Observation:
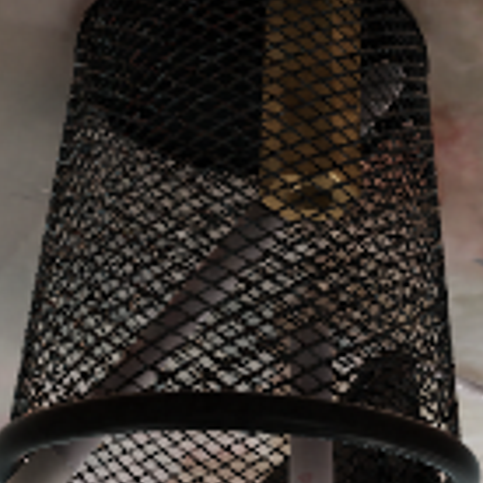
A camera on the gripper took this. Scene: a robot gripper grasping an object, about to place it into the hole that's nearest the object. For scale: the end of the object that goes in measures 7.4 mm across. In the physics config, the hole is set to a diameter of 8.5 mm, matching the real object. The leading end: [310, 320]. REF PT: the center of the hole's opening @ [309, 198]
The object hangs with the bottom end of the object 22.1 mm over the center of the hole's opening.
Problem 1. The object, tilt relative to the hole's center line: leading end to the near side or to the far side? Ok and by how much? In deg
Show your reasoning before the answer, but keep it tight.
If it were straight, the object would be seen about 67° from end-on
It's seen about 72° from end-on
Its back end leans 72 - 67 = 5° to the far side, so its leading end points to the near side
So: 5 degrees to the near side
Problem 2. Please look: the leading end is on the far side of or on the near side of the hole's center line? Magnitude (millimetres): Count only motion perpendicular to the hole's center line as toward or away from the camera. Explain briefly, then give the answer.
Leading end at [310, 320], hole at [309, 198]
Gap along the axis ≈ 22.1 mm
Pushed straight in, it lands at [311, 211]
Its miss has a component of 13.8 px to the far side
Scale that way ≈ 2.8 px/mm
Offset = 13.8 / 2.8 = 4.9 mm
So: 4.9 mm to the far side
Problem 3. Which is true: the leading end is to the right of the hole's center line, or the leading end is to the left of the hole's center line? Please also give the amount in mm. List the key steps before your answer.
Leading end at [310, 320], hole at [309, 198]
Gap along the axis ≈ 22.1 mm
Pushed straight in, it lands at [311, 211]
Its miss has a component of 2.2 px right
Scale that way ≈ 5.46 px/mm
Offset = 2.2 / 5.46 = 0.4 mm
So: 0.4 mm right
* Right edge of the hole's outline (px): [333, 198]
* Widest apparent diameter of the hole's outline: 47 px
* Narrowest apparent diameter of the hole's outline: 24 px
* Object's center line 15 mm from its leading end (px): [310, 403]
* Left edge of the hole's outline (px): [286, 197]
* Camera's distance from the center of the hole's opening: 16.8 cm
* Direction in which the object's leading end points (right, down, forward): [0.01, -0.96, 0.28]
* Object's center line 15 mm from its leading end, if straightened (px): [309, 401]
